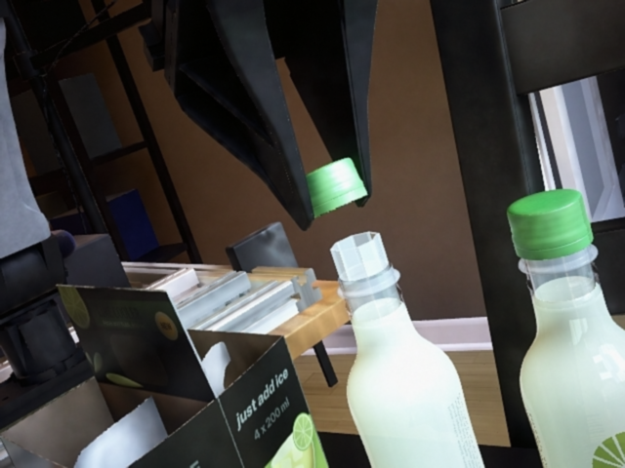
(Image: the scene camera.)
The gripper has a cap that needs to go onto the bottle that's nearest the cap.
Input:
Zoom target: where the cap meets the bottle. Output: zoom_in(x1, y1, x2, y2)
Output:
zoom_in(290, 160, 410, 280)
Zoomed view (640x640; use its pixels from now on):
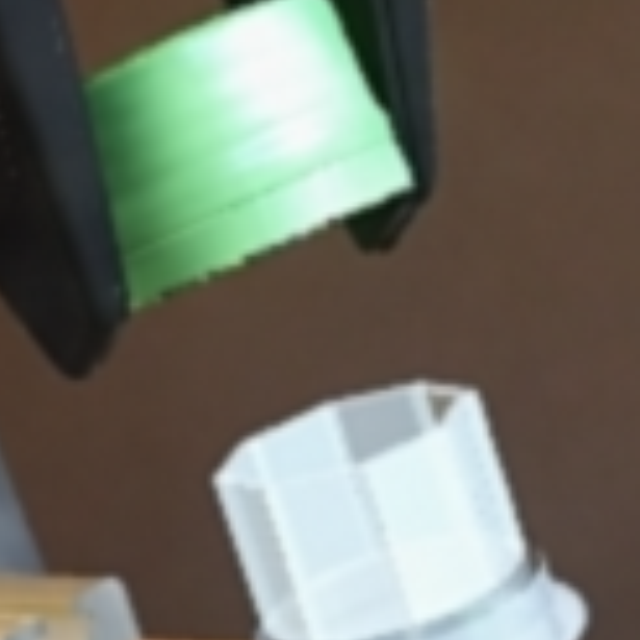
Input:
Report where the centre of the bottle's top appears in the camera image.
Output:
[344, 434]
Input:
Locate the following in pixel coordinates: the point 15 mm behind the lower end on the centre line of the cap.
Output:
[177, 71]
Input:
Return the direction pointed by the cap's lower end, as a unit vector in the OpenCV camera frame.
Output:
[0.40, 0.92, 0.02]
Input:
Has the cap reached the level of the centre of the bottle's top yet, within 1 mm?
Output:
no
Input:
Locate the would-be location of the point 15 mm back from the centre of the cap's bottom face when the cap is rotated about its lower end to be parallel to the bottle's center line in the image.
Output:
[196, 66]
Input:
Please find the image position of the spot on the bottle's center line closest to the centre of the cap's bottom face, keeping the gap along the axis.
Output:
[287, 257]
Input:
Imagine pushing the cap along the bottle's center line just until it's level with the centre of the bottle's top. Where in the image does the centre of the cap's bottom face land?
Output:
[314, 429]
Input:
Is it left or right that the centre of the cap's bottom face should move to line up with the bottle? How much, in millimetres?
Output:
right, 2 mm
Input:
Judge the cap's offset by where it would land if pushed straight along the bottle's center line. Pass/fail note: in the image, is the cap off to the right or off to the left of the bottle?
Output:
Off to the left
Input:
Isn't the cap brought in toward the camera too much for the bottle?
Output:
No
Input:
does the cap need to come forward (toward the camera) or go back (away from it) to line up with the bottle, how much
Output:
forward, 4 mm
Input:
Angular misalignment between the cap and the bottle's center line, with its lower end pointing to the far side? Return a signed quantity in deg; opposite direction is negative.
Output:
-12
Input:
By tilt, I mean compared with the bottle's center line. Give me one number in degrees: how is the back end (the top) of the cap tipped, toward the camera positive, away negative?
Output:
-12°
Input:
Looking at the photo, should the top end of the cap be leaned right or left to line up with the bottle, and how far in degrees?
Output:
Right, 6°
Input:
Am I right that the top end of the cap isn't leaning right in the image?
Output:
Yes
